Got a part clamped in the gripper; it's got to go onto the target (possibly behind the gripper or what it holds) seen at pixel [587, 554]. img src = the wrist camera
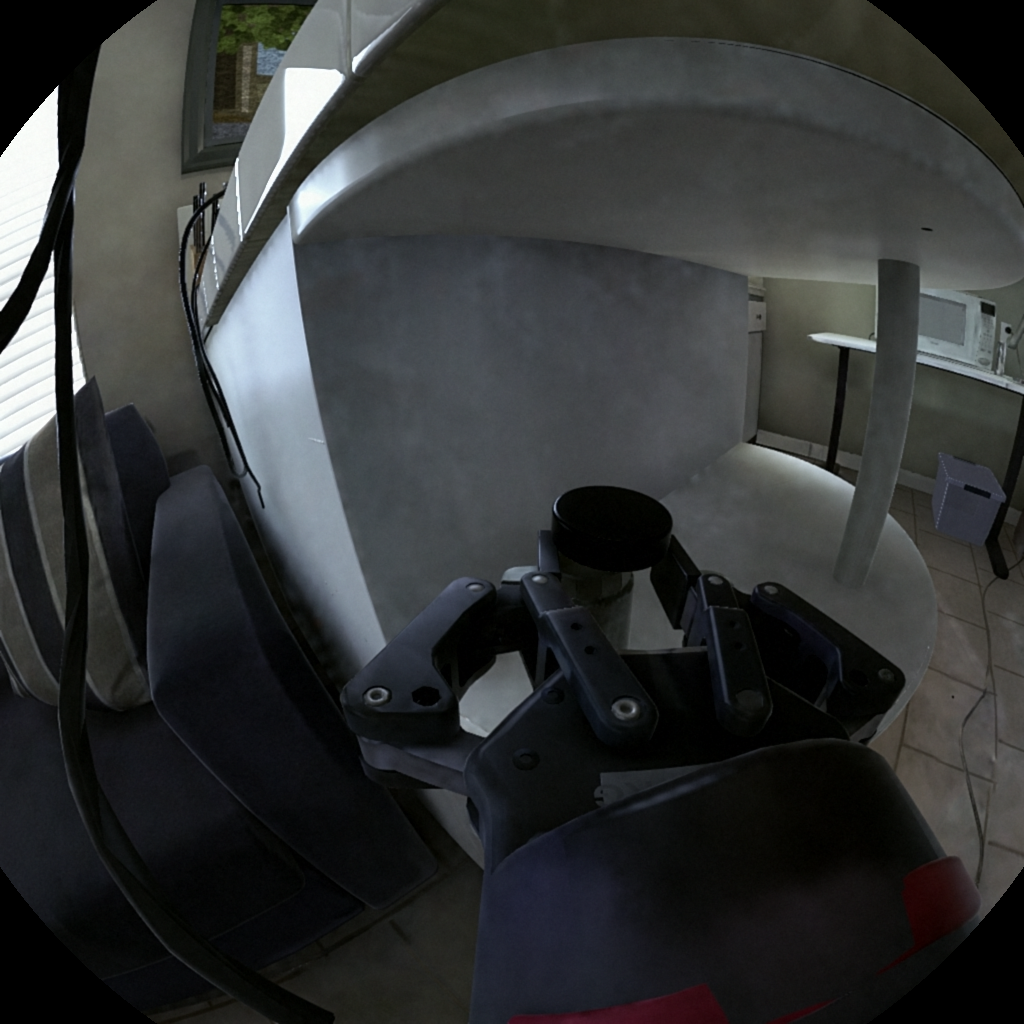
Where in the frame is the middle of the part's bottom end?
[609, 537]

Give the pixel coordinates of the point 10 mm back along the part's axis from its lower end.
[613, 514]

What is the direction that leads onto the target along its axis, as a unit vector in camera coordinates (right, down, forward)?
[0.09, 0.89, 0.45]

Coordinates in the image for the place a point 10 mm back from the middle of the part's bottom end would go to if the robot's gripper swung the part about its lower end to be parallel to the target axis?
[610, 514]

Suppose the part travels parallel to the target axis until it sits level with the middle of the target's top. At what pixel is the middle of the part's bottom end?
[608, 580]

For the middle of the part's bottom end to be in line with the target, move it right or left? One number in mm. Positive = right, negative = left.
-8.9

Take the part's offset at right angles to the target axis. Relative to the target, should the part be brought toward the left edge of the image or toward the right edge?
It should be brought toward the left edge.

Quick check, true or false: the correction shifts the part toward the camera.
False
